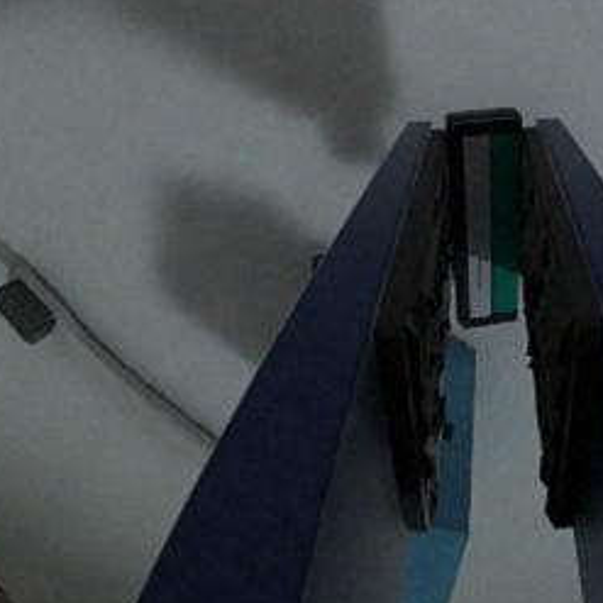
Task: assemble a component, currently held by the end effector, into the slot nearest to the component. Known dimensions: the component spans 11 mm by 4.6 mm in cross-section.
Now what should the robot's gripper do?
Tilt the component's tail end 11° right and 17° away from the camera, pivoting on its leading end. Roll it 14° clockwise, as seen from its tail end. Move the component 7.6 mm left and 2.7 mm towards the camera. Then guide it straight in.
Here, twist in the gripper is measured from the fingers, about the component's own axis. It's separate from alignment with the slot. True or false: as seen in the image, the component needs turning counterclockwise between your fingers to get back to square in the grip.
False
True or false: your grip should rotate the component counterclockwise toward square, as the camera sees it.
False
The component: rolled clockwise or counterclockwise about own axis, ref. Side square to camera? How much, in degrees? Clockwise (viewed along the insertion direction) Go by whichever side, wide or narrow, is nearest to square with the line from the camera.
counterclockwise, 12°
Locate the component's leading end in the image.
(487,318)
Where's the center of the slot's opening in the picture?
(422,427)
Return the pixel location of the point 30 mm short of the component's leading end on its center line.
(484,165)
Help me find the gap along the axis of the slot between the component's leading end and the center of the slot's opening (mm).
24.4 mm
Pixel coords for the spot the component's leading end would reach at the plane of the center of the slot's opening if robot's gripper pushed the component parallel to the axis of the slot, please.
(462,427)
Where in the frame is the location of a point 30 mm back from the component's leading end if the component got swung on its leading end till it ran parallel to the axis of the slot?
(522,153)
